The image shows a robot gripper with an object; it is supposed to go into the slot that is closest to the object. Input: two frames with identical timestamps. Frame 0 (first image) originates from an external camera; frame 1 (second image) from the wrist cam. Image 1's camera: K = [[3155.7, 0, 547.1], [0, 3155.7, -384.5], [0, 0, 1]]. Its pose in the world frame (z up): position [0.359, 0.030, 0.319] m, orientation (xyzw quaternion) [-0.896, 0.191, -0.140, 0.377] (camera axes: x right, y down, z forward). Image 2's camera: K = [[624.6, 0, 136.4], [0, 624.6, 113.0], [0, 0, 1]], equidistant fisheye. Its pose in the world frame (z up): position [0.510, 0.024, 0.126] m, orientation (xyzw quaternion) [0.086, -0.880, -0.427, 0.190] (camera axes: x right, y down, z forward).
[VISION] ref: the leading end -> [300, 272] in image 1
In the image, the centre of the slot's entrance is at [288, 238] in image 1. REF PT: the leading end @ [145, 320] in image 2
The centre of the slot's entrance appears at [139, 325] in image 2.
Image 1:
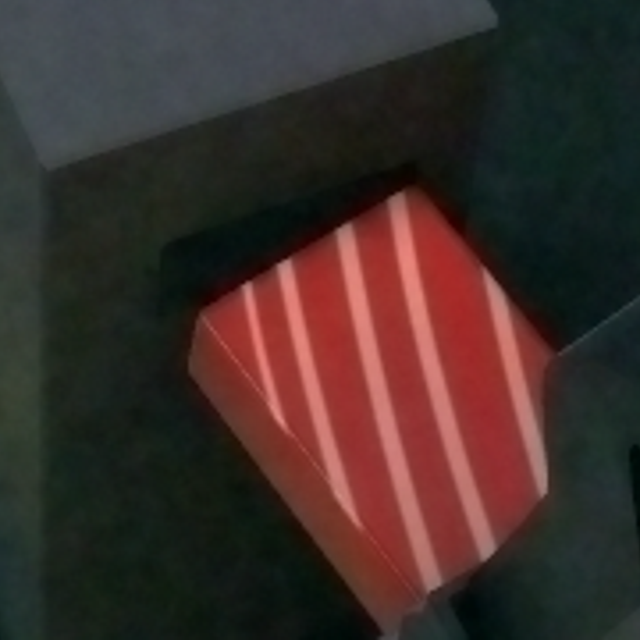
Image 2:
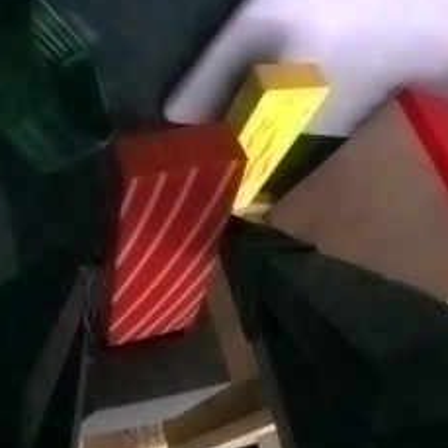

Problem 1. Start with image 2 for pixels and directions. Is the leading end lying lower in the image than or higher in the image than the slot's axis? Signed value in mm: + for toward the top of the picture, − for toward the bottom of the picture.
0
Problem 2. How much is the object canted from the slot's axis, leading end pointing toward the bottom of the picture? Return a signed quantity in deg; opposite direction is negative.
3
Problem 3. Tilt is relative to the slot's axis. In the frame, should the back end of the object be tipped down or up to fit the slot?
down
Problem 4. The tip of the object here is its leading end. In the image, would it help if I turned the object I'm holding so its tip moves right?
No
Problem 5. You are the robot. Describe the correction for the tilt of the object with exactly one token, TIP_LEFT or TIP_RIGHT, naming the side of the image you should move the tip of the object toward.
TIP_LEFT
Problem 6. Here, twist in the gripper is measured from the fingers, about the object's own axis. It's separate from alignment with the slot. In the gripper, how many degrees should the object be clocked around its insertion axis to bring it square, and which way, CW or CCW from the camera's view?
14° CW
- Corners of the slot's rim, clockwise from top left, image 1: [160, 244], [418, 158], [408, 232], [157, 319]
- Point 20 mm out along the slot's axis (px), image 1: [378, 411]
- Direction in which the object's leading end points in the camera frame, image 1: [-0.61, -0.66, 0.44]
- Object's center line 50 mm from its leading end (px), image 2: [165, 223]
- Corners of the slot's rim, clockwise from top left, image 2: [93, 312], [173, 301], [184, 336], [102, 350]
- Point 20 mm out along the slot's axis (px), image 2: [164, 298]
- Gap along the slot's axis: 4 mm
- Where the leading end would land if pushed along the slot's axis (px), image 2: [141, 325]
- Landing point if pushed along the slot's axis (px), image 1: [283, 240]
